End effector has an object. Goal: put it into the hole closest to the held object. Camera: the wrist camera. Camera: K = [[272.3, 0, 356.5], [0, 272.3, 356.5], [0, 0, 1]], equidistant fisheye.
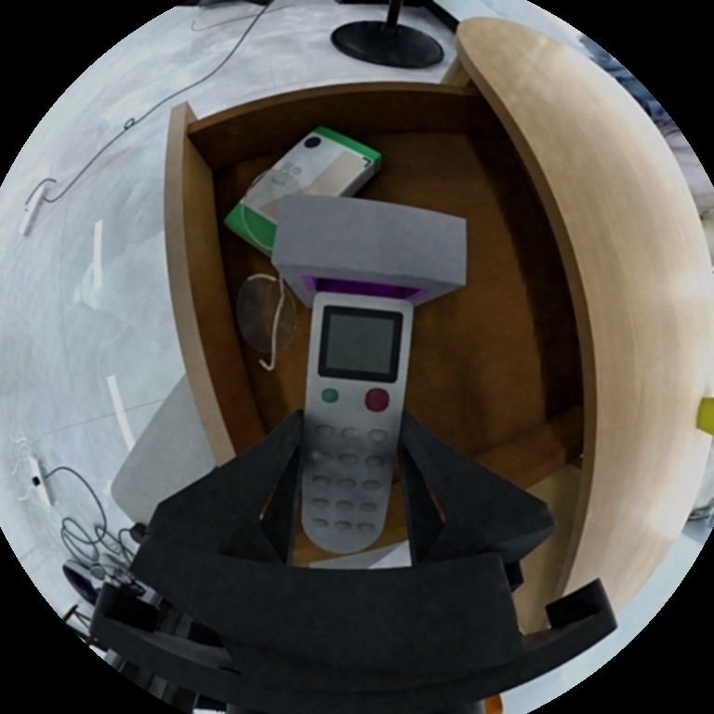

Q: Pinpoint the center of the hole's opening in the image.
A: (363,289)
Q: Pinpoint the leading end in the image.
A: (363,300)
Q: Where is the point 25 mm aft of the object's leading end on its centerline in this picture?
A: (358,357)
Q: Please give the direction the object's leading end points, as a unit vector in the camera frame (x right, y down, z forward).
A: [0.09, -0.99, -0.04]
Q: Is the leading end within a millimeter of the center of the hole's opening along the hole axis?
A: No
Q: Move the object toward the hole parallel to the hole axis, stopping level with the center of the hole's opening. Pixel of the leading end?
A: (364,289)
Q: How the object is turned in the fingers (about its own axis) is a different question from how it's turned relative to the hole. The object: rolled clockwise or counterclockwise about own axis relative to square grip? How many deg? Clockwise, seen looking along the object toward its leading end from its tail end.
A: 1° counterclockwise
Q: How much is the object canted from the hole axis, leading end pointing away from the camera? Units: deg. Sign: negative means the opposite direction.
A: 0
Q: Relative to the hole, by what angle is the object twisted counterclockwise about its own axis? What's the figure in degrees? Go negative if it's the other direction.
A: 5
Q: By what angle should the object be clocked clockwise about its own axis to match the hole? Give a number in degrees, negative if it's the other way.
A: 5
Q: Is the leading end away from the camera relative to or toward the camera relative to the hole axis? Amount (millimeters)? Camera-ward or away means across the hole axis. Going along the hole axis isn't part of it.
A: Hard to tell from this view: somewhere between 3 mm toward and 7 mm away. A closer look or another angle would help.
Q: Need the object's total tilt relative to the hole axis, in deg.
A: 0
